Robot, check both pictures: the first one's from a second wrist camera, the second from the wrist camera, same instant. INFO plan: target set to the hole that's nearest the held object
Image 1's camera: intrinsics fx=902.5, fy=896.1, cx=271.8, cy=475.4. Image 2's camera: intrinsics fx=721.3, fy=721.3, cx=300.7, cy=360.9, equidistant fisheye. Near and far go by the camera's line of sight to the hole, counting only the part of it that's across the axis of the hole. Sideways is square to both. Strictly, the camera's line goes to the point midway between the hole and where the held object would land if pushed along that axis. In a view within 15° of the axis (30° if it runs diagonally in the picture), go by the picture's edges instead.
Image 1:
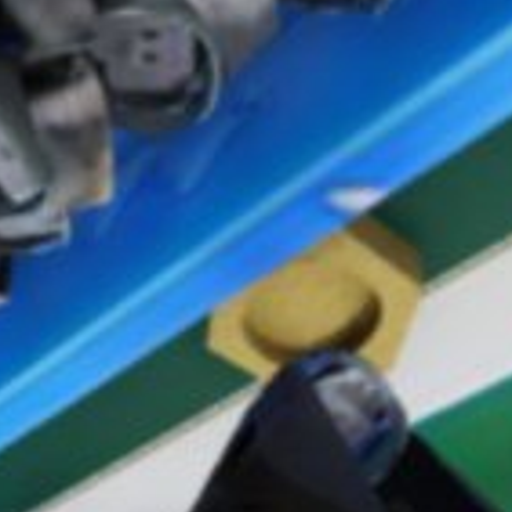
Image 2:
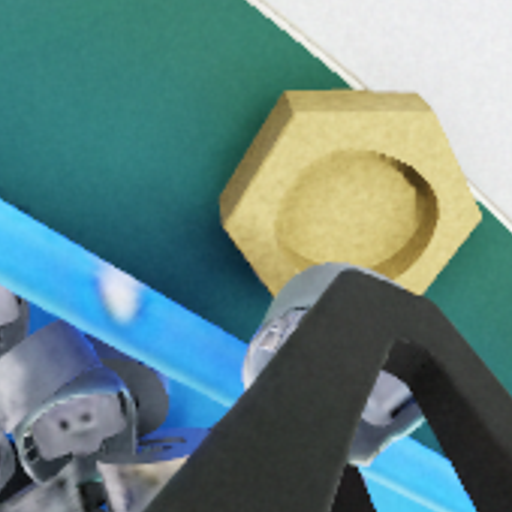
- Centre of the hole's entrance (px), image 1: (310,319)
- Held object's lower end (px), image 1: (324,414)
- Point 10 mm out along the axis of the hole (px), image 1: (311,349)
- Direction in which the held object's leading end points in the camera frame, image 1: [-0.14, -0.49, 0.86]
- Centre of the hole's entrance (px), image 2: (358,222)
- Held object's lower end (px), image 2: (354,343)
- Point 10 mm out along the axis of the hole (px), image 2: (370,248)
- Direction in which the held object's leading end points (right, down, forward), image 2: [0.24, -0.54, 0.81]
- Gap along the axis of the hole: 38 mm
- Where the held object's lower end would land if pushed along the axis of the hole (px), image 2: (312,222)
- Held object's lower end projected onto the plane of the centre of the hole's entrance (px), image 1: (321,289)
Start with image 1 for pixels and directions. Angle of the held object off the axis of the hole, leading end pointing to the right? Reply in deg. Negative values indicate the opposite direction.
-10
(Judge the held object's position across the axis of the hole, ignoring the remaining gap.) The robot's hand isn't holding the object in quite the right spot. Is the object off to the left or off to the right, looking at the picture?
It's off to the right.
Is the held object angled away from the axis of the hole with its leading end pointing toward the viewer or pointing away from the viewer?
Away
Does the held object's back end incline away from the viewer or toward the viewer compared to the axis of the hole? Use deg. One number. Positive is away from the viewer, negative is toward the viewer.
-21
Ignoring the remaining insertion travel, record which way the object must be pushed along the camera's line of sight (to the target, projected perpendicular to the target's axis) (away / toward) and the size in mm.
Away, 9 mm
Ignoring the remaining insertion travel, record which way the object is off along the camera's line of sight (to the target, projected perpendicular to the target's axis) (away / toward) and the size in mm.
Toward, 9 mm
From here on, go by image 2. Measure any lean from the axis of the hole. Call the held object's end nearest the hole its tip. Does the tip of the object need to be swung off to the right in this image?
No.
